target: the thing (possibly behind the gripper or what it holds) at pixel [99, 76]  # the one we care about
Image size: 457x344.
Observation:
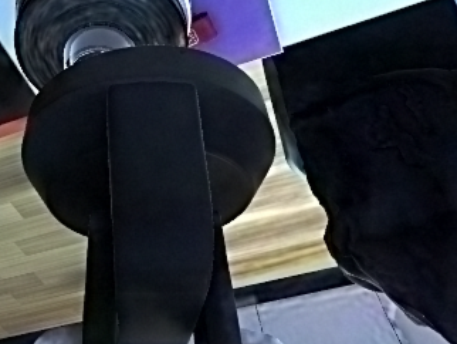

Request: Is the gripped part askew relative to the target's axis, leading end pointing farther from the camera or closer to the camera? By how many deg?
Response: 10° closer

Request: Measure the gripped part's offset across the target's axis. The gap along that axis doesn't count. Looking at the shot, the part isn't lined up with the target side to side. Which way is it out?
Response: Right

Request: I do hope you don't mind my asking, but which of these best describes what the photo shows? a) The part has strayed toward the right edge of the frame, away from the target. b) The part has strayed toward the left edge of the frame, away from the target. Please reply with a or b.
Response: a

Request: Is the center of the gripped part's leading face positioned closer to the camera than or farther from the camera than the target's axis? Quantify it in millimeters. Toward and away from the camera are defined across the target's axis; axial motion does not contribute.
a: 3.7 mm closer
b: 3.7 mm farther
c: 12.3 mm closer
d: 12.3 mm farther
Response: a

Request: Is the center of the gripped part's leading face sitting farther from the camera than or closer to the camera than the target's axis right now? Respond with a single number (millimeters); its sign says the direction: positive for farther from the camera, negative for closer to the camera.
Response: -3.7
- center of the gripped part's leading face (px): [145, 130]
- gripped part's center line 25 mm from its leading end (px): [150, 202]
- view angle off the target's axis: 37°

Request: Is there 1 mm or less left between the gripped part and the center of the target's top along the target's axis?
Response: no
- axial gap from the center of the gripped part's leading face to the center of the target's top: 33.9 mm
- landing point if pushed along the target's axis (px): [142, 69]
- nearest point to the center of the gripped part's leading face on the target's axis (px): [94, 138]
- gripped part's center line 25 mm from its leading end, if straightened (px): [149, 193]
